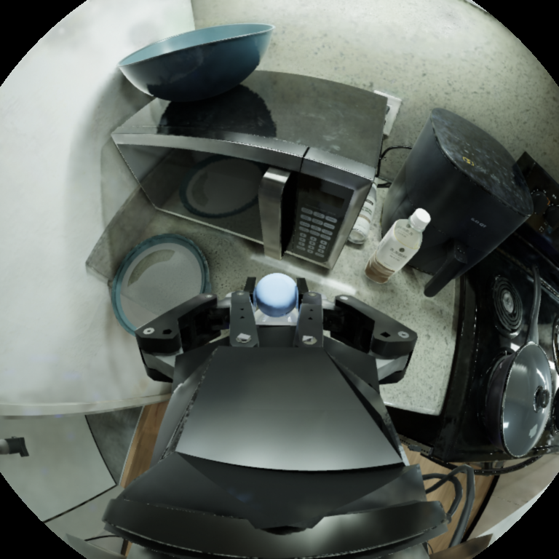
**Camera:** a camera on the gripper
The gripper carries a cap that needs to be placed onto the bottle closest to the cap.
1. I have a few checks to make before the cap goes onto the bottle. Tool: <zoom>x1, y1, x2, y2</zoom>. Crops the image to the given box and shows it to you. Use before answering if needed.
<zoom>220, 260, 320, 360</zoom>
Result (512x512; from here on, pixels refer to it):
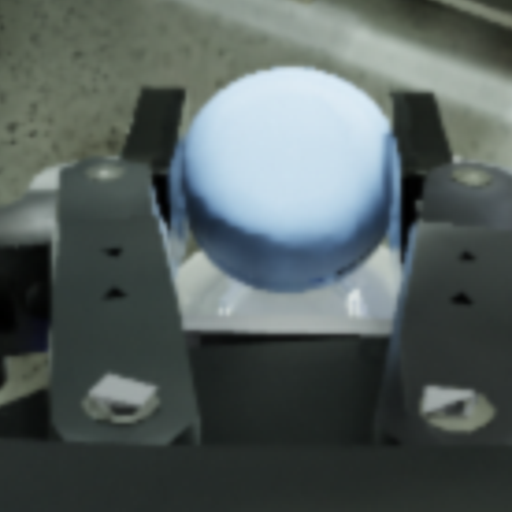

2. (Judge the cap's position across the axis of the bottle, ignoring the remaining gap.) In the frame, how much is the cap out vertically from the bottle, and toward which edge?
12.3 mm, toward the top edge

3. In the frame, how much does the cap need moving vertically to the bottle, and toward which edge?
12.3 mm, toward the bottom edge

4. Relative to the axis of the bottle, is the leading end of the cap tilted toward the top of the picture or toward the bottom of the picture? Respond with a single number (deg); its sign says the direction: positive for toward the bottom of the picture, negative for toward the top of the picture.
9

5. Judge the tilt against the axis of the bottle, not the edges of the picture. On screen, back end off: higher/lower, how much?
Higher, 9°

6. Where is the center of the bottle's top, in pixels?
x=291, y=320

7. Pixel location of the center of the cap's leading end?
x=289, y=198

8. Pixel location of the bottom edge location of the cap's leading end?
x=289, y=296

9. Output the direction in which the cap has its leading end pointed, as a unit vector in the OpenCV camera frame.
[-0.01, 0.51, 0.86]

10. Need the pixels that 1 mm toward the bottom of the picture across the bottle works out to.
5.4

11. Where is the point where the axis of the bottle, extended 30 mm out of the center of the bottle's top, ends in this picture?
x=290, y=282

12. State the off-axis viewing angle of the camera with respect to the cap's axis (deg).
26°

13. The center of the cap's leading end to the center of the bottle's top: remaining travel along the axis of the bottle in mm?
Can't tell exactly when looking along the axis: roughly 20 to 43 mm. A side view would help.

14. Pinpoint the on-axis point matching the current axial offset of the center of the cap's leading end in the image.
x=289, y=275

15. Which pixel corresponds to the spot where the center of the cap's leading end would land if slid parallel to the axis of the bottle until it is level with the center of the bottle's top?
x=290, y=254
